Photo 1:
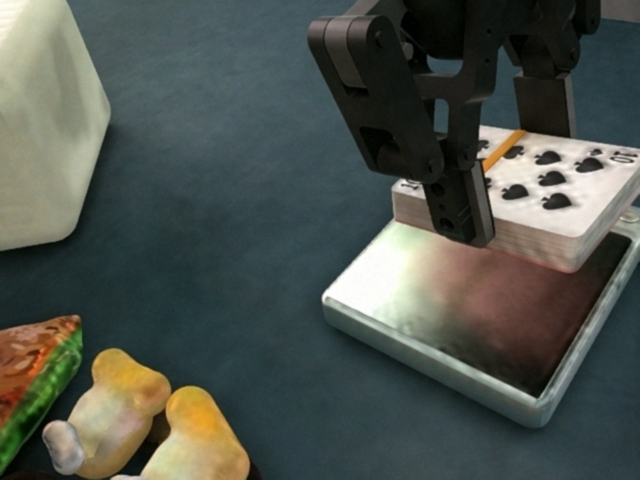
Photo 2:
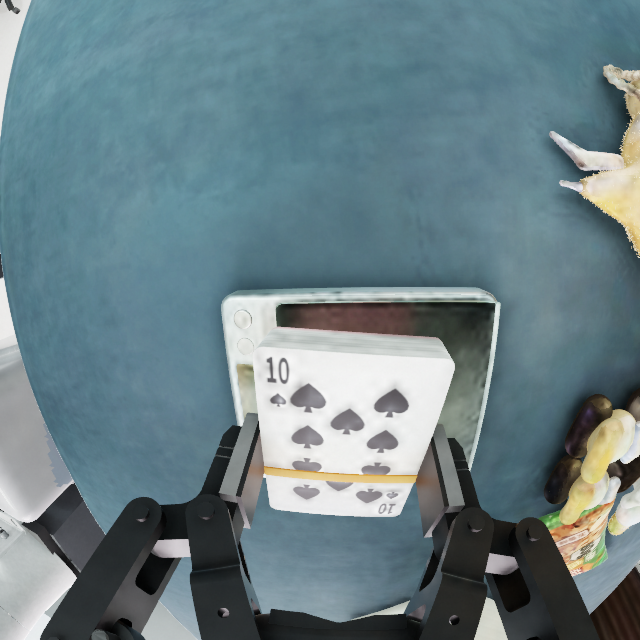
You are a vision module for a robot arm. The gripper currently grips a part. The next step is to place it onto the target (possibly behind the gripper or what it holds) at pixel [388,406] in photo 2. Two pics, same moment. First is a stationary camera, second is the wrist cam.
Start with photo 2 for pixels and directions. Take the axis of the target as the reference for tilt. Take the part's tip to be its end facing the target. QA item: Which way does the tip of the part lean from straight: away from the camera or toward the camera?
The tip leans 11.1° toward the camera.

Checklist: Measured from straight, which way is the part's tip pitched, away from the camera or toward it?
The tip is pitched 11.1° toward the camera.

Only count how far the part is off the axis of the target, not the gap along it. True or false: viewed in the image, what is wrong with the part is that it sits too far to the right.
False

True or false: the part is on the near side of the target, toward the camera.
True

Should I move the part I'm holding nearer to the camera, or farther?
I should move it farther.

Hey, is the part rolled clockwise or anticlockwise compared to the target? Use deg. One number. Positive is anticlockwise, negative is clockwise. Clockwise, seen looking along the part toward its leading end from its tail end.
-5.0

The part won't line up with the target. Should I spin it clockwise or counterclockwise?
Spin it 5.0° counterclockwise.

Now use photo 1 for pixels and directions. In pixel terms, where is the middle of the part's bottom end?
[510, 204]

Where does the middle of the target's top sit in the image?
[478, 268]

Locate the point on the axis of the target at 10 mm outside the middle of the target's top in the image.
[478, 251]

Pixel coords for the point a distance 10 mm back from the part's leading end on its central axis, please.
[507, 185]

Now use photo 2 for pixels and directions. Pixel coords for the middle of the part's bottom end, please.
[346, 428]

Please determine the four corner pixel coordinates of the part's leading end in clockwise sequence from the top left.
[266, 325], [446, 337], [398, 490], [277, 482]

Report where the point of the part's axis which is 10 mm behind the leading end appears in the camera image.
[346, 447]

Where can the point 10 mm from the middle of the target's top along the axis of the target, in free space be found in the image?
[390, 417]

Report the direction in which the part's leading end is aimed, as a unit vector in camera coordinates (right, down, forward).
[0.08, -0.44, 0.89]

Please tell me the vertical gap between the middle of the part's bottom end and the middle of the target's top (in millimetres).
23.9

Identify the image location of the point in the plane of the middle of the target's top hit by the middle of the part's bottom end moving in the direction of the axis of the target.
[347, 398]

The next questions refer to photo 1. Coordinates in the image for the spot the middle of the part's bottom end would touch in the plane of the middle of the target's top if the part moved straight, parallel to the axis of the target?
[507, 245]
